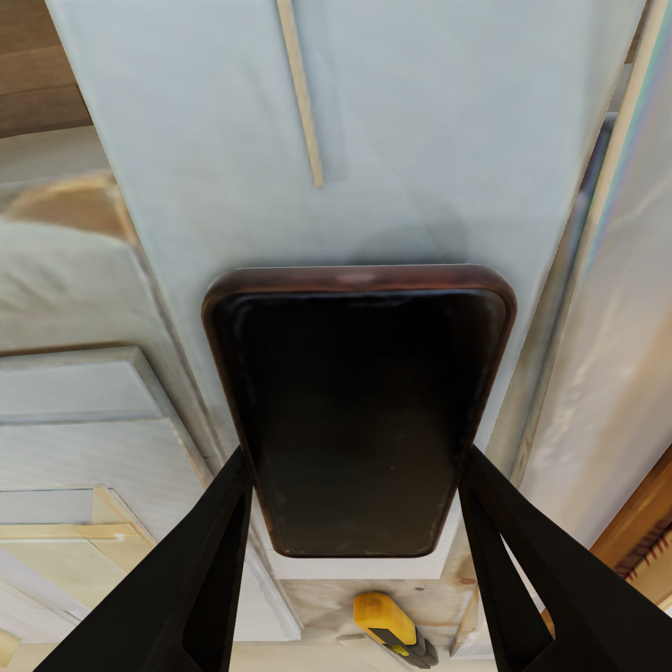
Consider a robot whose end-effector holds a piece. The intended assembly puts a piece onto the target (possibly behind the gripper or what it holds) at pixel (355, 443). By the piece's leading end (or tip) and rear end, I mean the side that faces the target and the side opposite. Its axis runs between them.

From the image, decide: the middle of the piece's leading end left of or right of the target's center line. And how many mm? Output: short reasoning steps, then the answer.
Leading end at [354, 448], target at [355, 443]
Gap along the axis ≈ 10.1 mm
Pushed straight on, it lands at [354, 426]
Its miss has a component of 0.7 px left
Scale that way ≈ 2.59 px/mm
Offset = 0.7 / 2.59 = 0.3 mm
Final answer: Left, 0.3 mm
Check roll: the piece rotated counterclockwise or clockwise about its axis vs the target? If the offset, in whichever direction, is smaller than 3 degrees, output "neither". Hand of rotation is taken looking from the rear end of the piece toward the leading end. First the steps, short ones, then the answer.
Across its leading end, its midline runs from [253, 449] to [457, 448]
Matched to the target, that would run from [253, 451] to [457, 446]
So it's rolled about 2° clockwise
Final answer: neither
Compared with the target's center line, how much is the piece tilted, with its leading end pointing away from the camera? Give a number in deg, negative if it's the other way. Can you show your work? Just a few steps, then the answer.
If it were straight, the piece would be seen about 55° from end-on
It's seen about 56° from end-on
Its rear end leans 56 - 55 = 1° away from the camera, so its leading end points toward the camera
Final answer: -1
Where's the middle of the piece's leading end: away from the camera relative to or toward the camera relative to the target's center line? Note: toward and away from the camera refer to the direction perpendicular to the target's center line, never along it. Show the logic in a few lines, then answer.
Leading end at [354, 448], target at [355, 443]
Gap along the axis ≈ 10.1 mm
Pushed straight on, it lands at [354, 426]
Its miss has a component of 17.1 px toward the camera
Scale that way ≈ 1.6 px/mm
Offset = 17.1 / 1.6 = 10.7 mm
Final answer: Toward
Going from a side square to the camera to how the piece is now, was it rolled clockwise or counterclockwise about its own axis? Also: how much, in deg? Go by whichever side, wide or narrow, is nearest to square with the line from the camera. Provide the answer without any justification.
Clockwise, 2 degrees
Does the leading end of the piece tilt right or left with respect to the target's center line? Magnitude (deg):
Left, 1 degree
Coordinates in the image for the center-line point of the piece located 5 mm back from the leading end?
[355, 461]
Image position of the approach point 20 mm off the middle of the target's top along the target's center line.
[356, 490]
